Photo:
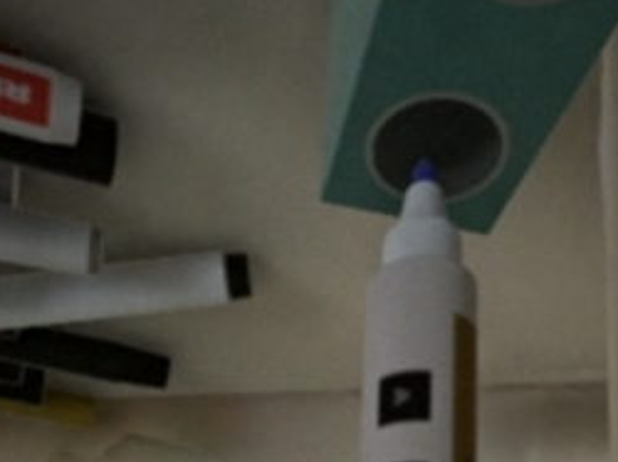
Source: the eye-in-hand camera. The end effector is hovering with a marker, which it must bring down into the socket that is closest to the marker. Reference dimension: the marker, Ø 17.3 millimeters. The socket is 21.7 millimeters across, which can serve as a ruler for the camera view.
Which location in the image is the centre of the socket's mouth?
[436, 152]

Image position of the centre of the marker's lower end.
[425, 162]

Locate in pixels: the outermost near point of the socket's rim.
[438, 98]

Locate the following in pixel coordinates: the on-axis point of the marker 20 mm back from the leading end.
[422, 271]

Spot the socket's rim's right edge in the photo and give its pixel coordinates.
[501, 150]

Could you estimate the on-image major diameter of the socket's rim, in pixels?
130

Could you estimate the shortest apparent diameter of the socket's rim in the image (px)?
99

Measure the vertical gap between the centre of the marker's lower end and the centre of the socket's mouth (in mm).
6.0

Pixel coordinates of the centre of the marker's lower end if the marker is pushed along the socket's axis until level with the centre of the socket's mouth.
[426, 130]

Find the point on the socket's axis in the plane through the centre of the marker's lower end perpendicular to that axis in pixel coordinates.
[435, 183]

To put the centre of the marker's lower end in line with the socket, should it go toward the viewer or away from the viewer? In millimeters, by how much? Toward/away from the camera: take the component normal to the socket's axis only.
4.7 mm away

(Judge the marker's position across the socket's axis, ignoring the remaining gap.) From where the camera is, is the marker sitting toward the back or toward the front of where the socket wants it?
front

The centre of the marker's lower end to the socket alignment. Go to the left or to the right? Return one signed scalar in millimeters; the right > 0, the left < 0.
1.8

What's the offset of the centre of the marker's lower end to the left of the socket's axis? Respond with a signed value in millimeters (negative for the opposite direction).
1.8

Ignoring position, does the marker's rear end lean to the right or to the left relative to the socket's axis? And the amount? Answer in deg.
0 degrees

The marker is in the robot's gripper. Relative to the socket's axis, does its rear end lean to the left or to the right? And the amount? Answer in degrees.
0 degrees
